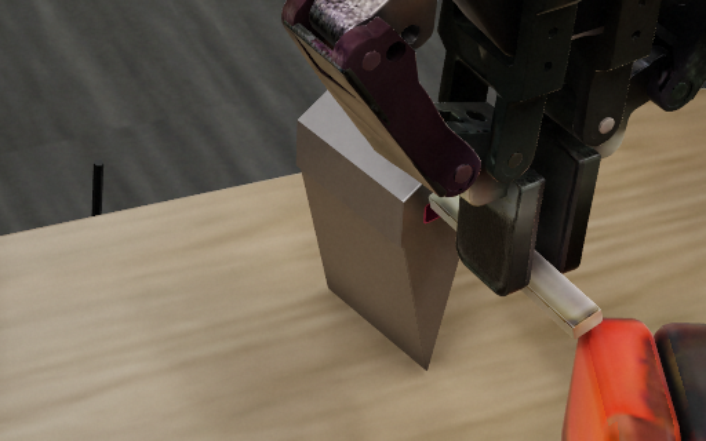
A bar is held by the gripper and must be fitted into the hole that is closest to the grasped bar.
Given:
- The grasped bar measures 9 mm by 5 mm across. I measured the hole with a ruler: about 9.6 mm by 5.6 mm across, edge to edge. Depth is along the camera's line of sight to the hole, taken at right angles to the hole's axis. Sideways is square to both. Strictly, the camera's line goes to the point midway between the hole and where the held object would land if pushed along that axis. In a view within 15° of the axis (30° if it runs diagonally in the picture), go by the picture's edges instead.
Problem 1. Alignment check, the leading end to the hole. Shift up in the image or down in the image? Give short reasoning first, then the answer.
Leading end at x=442, y=193, hole at x=440, y=207
Gap along the axis ≈ 0.4 mm
Pushed straight in, it lands at x=441, y=192
Its miss has a component of 13.4 px up in the image
Scale that way ≈ 3.92 px/mm
Offset = 13.4 / 3.92 = 3.4 mm
Final answer: down

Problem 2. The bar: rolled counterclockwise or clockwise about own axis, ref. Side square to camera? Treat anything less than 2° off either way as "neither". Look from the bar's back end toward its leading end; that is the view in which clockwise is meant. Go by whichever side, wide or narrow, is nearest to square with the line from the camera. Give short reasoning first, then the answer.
Across its leading end, its midline runs from x=428, y=202 to x=456, y=183
Square to the camera, that would run from x=430, y=206 to x=454, y=179
So it's rolled about 24° clockwise
Final answer: clockwise

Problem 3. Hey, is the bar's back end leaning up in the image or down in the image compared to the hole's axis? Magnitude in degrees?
down, 4°

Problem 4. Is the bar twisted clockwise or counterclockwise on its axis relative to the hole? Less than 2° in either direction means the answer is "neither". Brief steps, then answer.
Across its leading end, its midline runs from x=428, y=202 to x=456, y=183
Matched to the hole, that would run from x=428, y=198 to x=457, y=187
So it's rolled about 16° counterclockwise
Final answer: counterclockwise

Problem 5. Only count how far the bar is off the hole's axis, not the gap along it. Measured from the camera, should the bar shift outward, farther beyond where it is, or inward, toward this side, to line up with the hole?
Outward

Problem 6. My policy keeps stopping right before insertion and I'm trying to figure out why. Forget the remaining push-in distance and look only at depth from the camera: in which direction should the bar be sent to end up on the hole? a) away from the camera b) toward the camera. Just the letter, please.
a

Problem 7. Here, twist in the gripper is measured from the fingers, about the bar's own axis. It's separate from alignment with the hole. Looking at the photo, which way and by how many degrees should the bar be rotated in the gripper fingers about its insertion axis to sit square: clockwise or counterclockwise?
clockwise, 16°

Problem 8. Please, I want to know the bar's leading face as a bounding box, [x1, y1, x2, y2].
[427, 177, 458, 208]

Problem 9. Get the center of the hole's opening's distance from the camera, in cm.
57.7 cm
